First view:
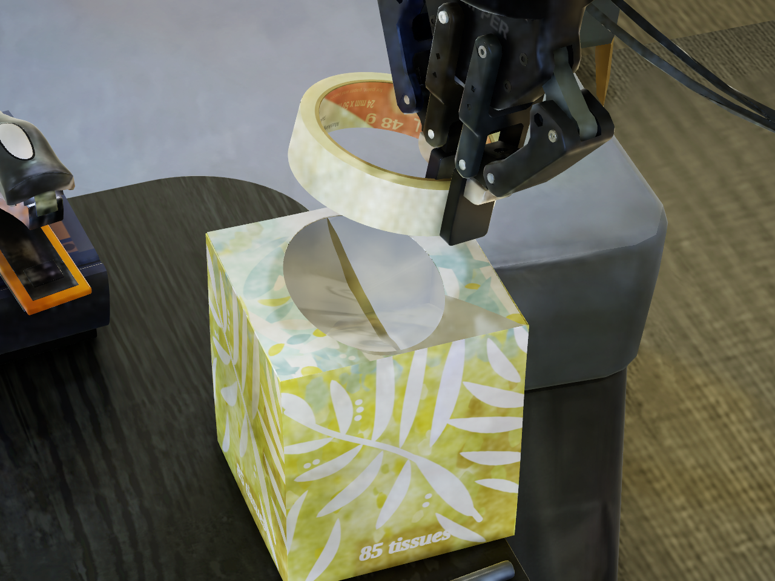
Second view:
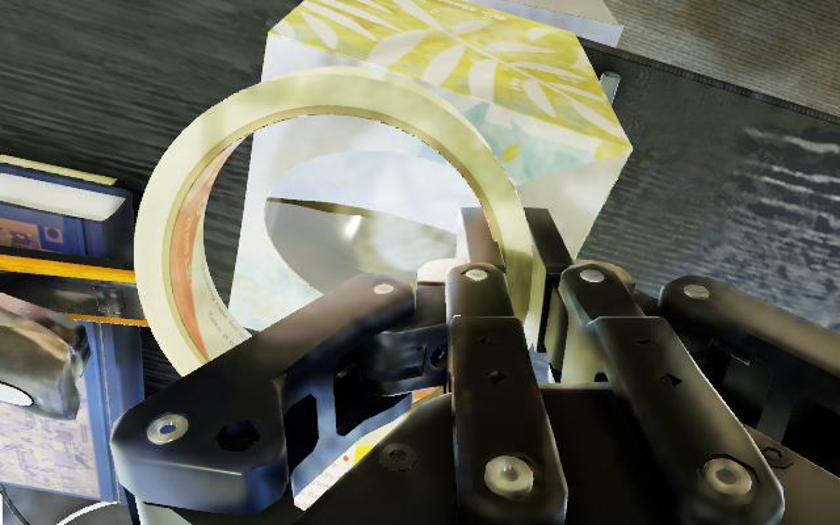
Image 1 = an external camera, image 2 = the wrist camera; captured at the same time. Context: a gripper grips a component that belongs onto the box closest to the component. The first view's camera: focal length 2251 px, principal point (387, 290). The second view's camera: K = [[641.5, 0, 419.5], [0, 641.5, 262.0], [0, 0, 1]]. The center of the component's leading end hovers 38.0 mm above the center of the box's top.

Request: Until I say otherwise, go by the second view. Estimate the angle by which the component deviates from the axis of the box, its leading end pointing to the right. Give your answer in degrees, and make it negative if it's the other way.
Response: -1

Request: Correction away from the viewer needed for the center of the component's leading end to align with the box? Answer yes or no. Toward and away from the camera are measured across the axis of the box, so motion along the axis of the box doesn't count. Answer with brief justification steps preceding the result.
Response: The second view: leading end at (345, 246), box at (404, 246)
The first view: leading end at (391, 175), box at (363, 276)
Let g be the gap along the axis, d the offset away from the second view's camera, and s the offset to the right in the second view
s ≈ -17.3 mm
In the second view it looks 2.9 mm out along the axis: 0.55 g + 0.83 d + 0.06 s = 2.9
In the first view it looks 44.4 mm out along the axis: 0.79 g - 0.22 d - 0.58 s = 44.4
Solving: g = 37.8 mm, d = -20.3 mm
Answer: yes

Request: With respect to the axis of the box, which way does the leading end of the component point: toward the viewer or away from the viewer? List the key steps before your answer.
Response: If it were straight, the component would be seen about 35° from end-on
It's seen about 20° from end-on
Its back end leans 35 - 20 = 15° toward the viewer, so its leading end points away from the viewer
Answer: away

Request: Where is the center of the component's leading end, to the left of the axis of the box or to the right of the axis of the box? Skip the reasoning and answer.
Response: left

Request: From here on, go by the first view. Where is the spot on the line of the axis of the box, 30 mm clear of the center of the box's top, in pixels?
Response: (363, 222)

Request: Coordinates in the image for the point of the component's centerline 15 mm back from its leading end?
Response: (400, 147)

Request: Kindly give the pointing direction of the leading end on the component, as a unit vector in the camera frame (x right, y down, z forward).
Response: [-0.24, 0.80, 0.55]

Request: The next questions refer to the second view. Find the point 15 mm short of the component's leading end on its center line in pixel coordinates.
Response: (338, 266)

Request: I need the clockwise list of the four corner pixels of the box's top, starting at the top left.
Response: (266, 33), (634, 150), (502, 398), (223, 322)

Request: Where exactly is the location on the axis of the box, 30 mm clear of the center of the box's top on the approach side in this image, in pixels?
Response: (394, 300)

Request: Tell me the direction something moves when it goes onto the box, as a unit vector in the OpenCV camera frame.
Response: [0.08, -0.56, 0.82]

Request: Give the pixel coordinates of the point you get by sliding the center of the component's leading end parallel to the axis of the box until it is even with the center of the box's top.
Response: (366, 181)

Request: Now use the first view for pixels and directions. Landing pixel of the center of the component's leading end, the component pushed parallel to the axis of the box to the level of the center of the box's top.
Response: (391, 244)

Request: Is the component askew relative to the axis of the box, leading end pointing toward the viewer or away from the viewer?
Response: toward

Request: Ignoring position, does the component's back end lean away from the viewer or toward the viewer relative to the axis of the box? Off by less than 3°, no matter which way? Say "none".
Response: away
